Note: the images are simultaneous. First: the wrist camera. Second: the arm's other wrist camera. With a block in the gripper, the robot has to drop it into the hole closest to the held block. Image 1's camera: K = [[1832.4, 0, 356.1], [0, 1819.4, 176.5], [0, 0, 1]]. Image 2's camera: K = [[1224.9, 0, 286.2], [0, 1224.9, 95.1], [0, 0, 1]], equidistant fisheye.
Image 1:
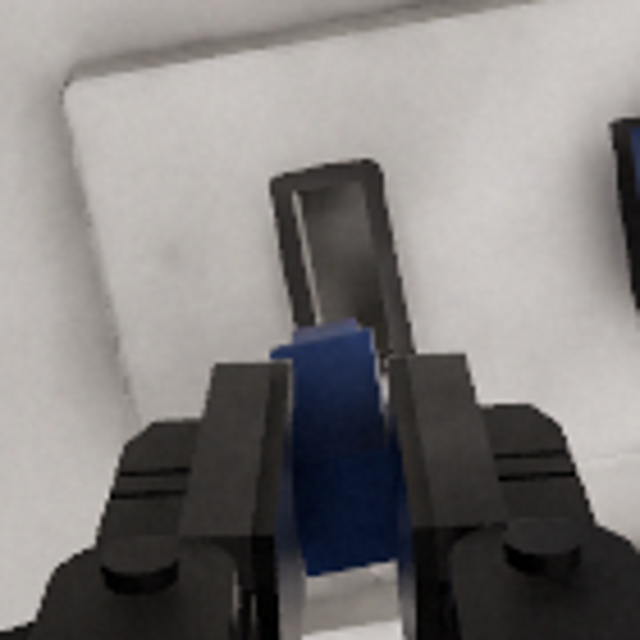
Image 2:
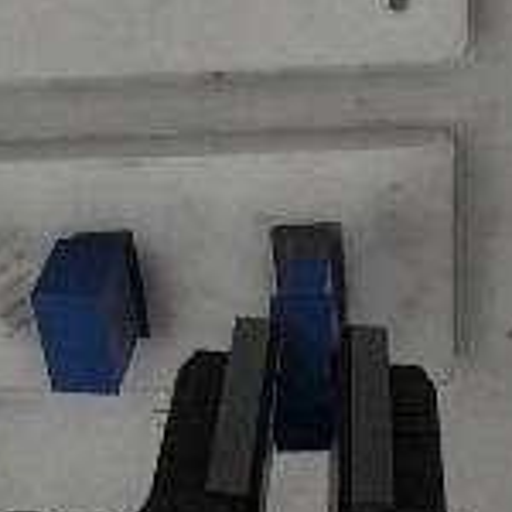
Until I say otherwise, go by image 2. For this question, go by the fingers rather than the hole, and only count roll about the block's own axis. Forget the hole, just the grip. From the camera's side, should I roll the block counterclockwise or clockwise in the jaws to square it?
clockwise

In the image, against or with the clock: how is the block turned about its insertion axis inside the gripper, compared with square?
against the clock

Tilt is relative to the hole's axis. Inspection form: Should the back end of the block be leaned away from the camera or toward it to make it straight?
The back end should be leaned 5° toward the camera.

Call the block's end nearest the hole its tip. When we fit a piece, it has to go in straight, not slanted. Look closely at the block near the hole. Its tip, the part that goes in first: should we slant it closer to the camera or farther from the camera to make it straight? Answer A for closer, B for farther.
B

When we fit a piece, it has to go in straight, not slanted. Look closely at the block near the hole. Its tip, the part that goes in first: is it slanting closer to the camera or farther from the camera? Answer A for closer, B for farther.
A

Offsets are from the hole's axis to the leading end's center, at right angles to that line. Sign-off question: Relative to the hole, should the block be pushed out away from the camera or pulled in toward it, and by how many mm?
Out away from the camera, 8.5 mm
